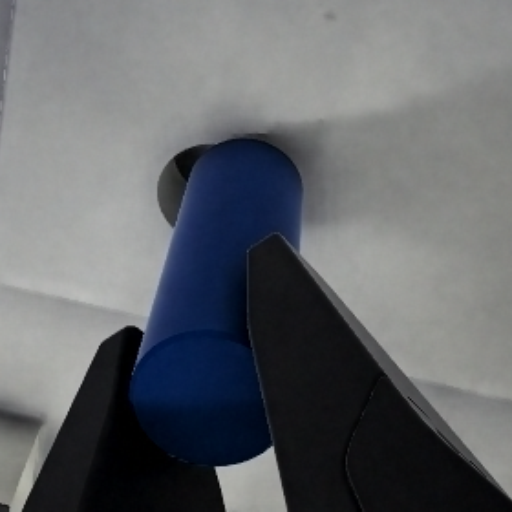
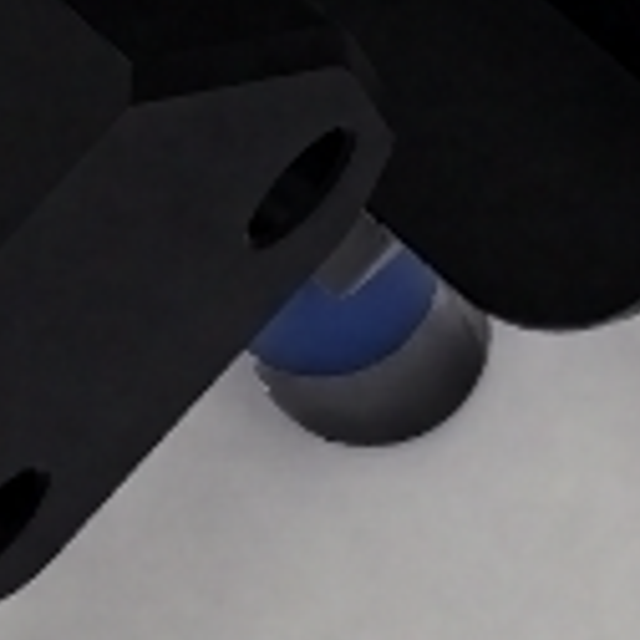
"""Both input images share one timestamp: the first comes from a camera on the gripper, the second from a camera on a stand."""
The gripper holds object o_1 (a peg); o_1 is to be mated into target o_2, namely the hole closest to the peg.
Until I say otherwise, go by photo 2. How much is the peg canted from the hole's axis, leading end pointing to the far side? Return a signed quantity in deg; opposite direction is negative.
-1
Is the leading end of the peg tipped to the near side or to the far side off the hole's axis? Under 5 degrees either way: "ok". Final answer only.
ok
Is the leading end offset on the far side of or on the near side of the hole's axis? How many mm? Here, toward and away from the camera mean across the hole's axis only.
4.1 mm to the far side
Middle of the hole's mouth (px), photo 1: [215, 196]
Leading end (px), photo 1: [245, 190]
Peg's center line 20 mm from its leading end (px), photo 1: [233, 259]
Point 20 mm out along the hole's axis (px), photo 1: [196, 275]
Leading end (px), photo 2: [324, 266]
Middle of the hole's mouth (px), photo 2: [369, 328]
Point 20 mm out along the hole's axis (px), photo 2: [367, 249]
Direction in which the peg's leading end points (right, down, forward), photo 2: [0.07, 0.21, 0.97]
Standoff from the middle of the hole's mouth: 1.8 mm
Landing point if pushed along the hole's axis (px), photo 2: [324, 273]
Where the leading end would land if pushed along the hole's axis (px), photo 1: [246, 183]
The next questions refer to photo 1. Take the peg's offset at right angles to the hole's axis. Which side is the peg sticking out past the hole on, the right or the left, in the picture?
right
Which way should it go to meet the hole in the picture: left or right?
Left
